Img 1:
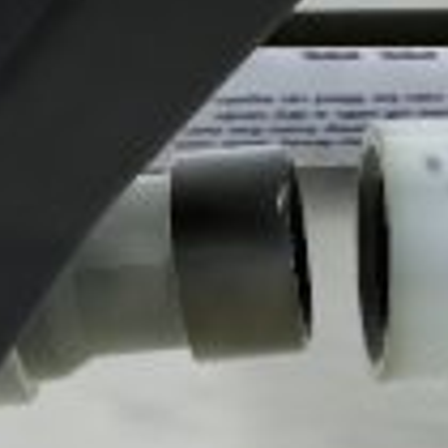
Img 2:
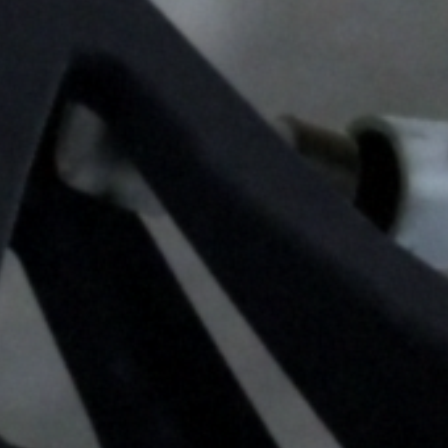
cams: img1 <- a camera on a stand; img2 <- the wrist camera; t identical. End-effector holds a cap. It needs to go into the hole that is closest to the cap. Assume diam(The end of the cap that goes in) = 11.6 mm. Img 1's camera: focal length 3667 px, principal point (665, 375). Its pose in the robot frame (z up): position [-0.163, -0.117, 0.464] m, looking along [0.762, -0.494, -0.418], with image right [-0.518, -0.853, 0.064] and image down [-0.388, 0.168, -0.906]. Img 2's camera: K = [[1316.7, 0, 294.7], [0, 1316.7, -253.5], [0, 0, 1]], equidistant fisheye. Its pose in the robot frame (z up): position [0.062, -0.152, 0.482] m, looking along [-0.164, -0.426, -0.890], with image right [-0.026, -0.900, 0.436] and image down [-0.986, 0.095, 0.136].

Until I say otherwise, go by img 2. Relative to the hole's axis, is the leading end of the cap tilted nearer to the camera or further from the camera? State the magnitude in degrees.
nearer, 5°
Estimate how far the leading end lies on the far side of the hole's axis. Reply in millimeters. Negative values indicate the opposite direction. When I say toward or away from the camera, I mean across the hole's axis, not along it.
0
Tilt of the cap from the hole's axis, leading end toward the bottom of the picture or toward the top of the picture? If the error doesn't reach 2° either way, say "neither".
down
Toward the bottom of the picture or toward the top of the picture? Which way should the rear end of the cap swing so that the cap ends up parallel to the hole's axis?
down
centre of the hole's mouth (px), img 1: (372, 254)
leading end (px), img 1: (300, 248)
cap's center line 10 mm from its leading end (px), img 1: (117, 267)
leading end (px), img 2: (327, 191)
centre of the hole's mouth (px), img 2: (362, 189)
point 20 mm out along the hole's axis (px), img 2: (170, 172)
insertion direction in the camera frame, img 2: [0.86, 0.24, 0.46]
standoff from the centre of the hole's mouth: 4 mm
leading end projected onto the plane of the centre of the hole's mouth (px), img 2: (364, 193)
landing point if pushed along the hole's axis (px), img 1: (373, 247)
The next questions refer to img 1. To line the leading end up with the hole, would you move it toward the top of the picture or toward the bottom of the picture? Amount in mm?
0 mm
